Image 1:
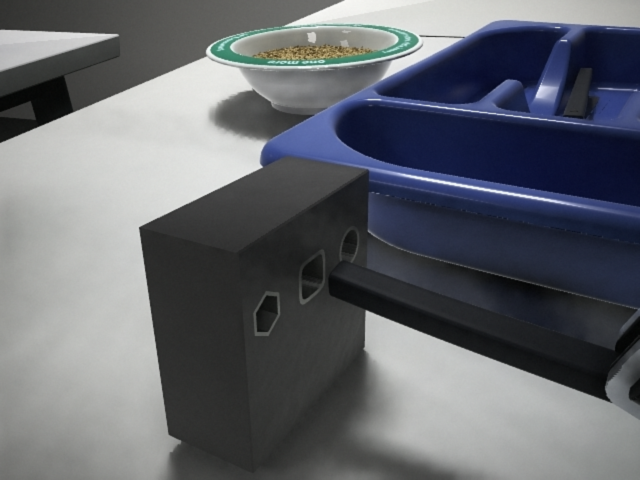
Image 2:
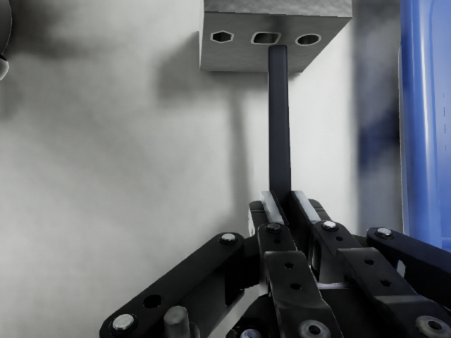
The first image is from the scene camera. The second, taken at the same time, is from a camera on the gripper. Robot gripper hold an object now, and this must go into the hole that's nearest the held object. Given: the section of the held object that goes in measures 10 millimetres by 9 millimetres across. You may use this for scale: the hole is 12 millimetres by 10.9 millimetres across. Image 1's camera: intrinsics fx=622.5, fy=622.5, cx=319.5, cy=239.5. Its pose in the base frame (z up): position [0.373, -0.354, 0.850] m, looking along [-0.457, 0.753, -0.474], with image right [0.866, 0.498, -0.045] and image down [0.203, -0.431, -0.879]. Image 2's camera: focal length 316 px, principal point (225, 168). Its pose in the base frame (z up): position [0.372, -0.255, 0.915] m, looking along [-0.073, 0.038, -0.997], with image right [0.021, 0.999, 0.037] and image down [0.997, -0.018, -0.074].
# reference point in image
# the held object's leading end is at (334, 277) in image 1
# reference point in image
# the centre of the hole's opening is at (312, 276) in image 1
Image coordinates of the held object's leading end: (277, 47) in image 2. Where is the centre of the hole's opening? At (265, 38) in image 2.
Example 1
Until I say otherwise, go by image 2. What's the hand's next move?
Swing the object's rear end 5 degrees closer to the camera, pivoting on its leading end. Turn it 9 degrees clockwise, as seen from its rear end. Move the object 6 mm left and 4 mm closer to the camera. Then guide it straight in.

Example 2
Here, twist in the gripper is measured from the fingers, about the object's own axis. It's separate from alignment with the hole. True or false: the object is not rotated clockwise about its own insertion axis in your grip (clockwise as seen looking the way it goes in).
True

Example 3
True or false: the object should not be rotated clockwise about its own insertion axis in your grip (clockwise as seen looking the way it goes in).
False
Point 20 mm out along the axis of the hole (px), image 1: (376, 294)
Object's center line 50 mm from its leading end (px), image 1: (505, 335)
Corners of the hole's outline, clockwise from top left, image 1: (301, 268), (322, 251), (323, 284), (302, 303)
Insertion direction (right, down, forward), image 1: [-0.87, -0.20, 0.46]
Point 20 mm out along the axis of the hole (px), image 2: (266, 76)
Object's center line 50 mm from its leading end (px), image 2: (279, 142)
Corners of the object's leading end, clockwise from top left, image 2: (268, 45), (287, 44), (285, 50), (267, 51)
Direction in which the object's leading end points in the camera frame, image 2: [-0.02, -1.00, -0.01]
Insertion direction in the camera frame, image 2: [-0.02, -1.00, 0.07]
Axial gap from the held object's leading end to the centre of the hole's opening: 4 mm
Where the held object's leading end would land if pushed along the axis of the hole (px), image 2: (276, 40)
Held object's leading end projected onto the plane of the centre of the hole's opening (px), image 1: (324, 274)

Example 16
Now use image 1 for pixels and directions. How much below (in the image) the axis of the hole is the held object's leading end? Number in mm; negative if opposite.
-2

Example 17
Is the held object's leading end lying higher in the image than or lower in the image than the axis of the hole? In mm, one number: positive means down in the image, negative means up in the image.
-2
